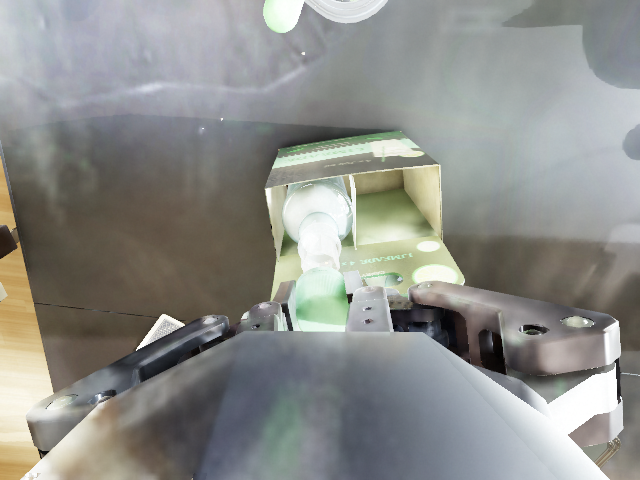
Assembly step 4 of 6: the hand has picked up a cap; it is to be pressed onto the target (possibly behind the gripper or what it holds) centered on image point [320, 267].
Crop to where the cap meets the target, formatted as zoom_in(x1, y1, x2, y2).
zoom_in(260, 210, 390, 340)
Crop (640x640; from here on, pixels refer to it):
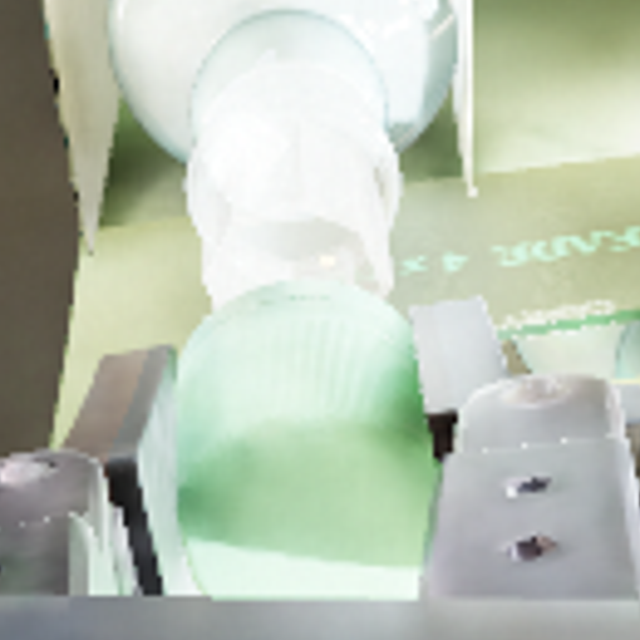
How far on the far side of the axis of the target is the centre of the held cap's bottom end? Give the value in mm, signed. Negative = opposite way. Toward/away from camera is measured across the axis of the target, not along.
+0.1
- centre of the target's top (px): (297, 281)
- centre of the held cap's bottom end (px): (301, 384)
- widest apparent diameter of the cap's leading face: 252 px
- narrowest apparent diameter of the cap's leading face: 207 px
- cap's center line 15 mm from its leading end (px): (310, 479)
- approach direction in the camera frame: [-0.03, -0.46, 0.89]
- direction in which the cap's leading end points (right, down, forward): [-0.05, -0.46, 0.89]
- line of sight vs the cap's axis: 35°
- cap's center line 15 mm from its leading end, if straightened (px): (306, 480)
